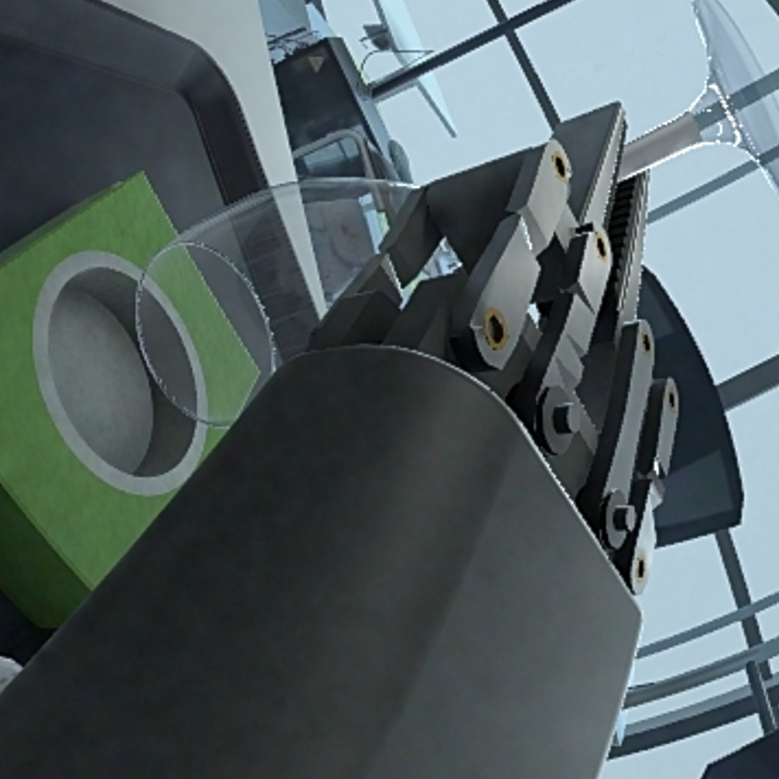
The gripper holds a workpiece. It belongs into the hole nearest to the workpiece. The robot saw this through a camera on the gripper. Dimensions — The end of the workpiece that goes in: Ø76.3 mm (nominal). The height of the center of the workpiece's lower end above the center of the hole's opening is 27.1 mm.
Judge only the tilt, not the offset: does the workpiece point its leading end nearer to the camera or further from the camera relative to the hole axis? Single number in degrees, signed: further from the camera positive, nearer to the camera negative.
9

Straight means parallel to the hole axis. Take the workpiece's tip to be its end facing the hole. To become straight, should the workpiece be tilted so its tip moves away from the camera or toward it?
It should be tilted so its tip moves toward the camera.

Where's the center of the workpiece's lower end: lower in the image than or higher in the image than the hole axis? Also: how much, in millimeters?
higher, 3 mm

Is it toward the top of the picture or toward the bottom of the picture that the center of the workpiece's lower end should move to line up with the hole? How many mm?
down, 3 mm

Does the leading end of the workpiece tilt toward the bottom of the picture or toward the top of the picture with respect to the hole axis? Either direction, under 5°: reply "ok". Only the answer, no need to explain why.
ok

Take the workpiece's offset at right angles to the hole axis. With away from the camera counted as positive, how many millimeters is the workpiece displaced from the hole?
17 mm

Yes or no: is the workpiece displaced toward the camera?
No

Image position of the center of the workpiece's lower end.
(209, 333)

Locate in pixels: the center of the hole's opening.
(130, 370)

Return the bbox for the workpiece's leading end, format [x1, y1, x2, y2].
[134, 242, 272, 428]

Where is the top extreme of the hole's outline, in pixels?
(94, 267)

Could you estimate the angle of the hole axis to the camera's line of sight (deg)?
51°

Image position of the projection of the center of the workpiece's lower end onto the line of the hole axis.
(188, 350)

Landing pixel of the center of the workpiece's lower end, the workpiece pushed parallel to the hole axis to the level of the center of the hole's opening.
(153, 352)

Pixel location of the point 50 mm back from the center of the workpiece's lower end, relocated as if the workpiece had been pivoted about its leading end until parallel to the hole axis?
(329, 288)
